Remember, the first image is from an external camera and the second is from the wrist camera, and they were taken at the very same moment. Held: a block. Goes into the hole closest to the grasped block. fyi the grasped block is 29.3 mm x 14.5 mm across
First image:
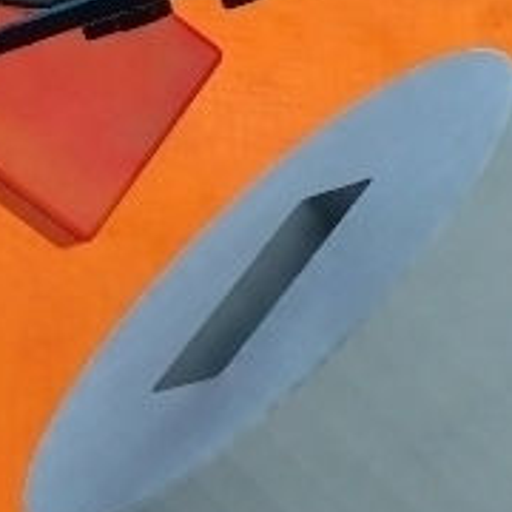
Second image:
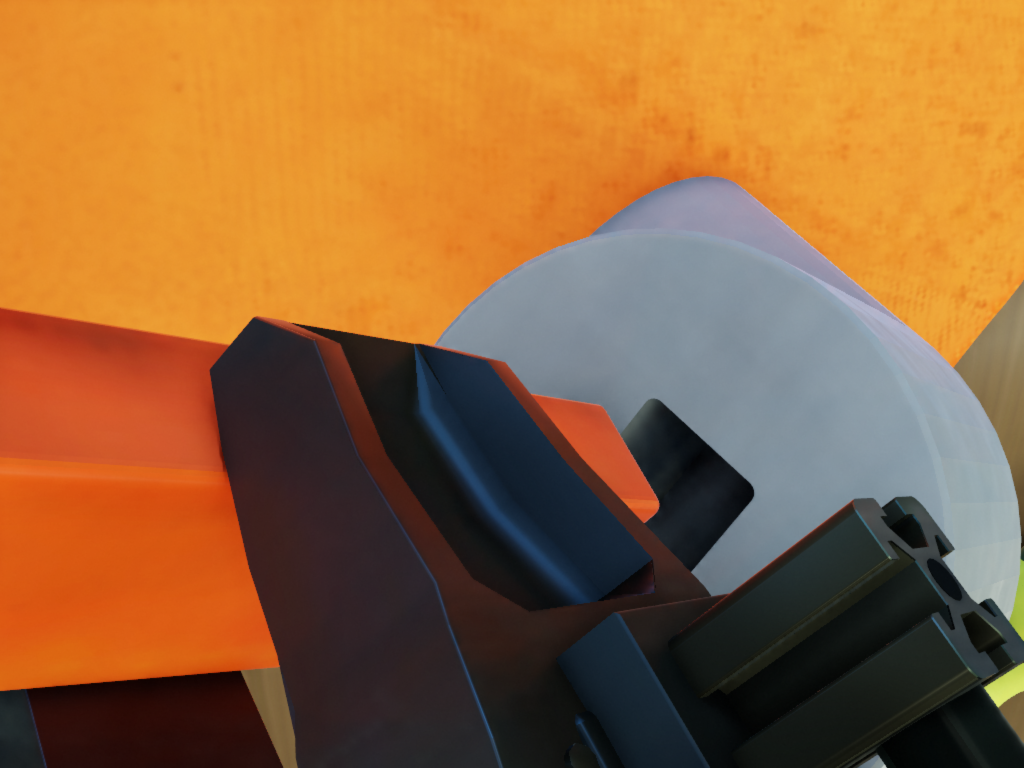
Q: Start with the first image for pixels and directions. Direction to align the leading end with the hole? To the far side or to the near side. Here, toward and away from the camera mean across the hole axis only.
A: near side
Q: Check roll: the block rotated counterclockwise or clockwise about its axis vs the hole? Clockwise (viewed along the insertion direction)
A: clockwise
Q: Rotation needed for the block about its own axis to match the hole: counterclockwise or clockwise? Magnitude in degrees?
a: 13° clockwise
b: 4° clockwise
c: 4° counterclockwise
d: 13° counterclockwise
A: d
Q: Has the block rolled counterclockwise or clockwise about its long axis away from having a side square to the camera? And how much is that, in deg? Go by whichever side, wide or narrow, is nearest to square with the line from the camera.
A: 12° counterclockwise
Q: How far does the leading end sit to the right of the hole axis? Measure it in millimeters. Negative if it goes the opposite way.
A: +1
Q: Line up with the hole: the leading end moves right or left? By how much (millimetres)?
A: 1 mm left
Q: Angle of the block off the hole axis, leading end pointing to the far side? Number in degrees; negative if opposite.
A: -6
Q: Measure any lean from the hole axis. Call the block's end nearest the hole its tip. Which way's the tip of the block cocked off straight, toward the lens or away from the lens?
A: Toward
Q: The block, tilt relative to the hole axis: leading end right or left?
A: right
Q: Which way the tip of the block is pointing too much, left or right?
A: It points too much to the right.
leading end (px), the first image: (146, 154)
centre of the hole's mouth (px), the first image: (261, 285)
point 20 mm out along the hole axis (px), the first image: (149, 172)
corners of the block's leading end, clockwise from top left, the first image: (201, 65), (230, 52), (89, 247), (64, 255)
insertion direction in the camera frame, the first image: [0.68, 0.68, 0.26]
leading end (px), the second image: (548, 529)
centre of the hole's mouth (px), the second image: (623, 539)
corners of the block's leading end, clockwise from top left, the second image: (444, 549), (605, 401), (668, 507), (494, 652)
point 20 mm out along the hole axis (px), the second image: (549, 545)
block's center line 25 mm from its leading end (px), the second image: (392, 525)
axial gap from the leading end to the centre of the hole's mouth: 21 mm
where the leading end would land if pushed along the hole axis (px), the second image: (628, 525)
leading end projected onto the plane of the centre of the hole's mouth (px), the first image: (266, 276)
